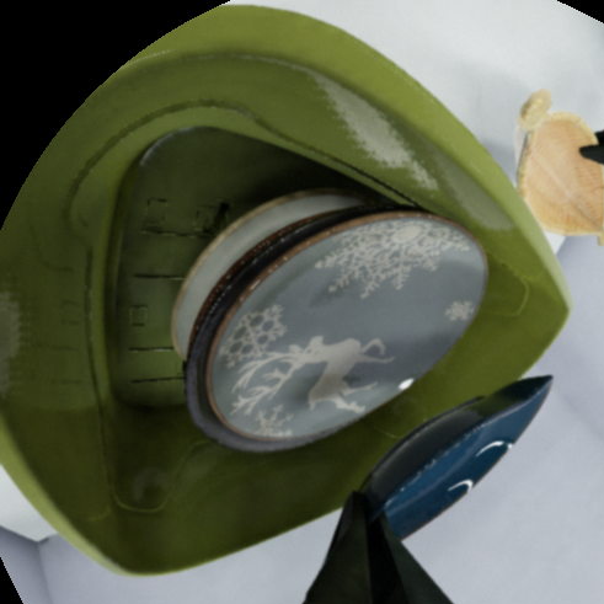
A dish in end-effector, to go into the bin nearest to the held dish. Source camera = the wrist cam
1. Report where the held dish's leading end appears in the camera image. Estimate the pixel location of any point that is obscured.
(418, 460)

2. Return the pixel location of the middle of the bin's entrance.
(401, 432)

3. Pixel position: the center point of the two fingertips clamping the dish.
(353, 515)

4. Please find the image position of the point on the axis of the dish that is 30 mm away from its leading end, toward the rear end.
(446, 491)

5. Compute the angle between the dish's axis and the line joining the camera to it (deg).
73°

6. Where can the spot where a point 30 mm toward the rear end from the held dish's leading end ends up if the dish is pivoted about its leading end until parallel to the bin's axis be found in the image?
(444, 493)

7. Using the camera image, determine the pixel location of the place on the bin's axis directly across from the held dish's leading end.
(417, 454)

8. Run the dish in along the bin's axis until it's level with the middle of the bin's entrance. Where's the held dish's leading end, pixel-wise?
(403, 440)

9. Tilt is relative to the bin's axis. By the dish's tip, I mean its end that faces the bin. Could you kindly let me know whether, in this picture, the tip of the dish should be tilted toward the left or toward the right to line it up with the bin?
The tip should be tilted toward the right.

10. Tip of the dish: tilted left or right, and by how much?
Left by 4°

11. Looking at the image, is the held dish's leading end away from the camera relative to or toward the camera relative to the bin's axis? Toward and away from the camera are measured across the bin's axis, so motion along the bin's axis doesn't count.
away

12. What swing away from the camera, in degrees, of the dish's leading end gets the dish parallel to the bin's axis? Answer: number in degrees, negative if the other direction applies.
-8
